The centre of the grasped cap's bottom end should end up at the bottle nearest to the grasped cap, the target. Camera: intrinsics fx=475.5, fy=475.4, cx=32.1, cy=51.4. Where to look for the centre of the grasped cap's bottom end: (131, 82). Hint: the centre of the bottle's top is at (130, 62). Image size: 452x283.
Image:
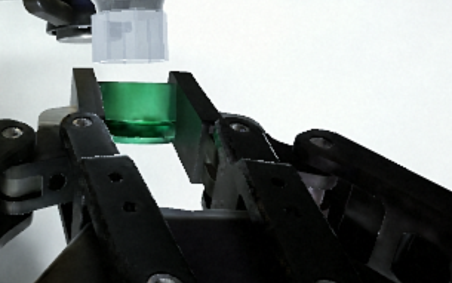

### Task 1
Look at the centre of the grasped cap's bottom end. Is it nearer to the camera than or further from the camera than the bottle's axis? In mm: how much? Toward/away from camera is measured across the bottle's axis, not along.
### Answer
Unclear from this view: somewhere between 10 mm nearer and 19 mm further. A closer look or another angle would help.
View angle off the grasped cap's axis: 88.8°
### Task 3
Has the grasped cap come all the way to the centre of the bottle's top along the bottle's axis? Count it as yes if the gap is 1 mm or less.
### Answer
No
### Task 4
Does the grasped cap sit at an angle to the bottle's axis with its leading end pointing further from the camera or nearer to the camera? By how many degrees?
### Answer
0.5° nearer
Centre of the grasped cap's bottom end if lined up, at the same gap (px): (131, 81)
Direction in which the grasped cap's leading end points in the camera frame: [0.02, -1.00, 0.08]
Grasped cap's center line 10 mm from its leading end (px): (131, 111)
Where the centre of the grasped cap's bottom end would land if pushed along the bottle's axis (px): (130, 63)
